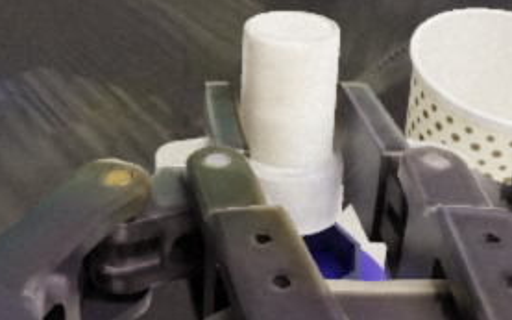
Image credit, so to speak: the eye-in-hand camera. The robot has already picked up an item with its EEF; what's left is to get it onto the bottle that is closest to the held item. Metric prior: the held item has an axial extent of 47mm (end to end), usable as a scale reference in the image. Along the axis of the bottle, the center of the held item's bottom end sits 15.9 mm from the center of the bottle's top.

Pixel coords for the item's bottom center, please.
(282, 201)
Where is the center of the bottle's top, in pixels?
(318, 251)
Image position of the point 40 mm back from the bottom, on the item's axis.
(290, 54)
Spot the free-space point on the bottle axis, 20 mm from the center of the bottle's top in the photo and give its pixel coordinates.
(327, 198)
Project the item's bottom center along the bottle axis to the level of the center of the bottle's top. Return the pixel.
(277, 242)
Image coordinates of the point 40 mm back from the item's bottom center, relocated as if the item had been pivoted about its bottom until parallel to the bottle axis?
(296, 75)
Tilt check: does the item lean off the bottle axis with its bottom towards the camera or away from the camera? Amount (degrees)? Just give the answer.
towards, 13 degrees
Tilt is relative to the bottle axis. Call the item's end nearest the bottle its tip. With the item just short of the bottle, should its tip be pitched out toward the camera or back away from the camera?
Back away from the camera
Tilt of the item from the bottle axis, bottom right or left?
right
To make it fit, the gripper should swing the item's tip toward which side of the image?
Left
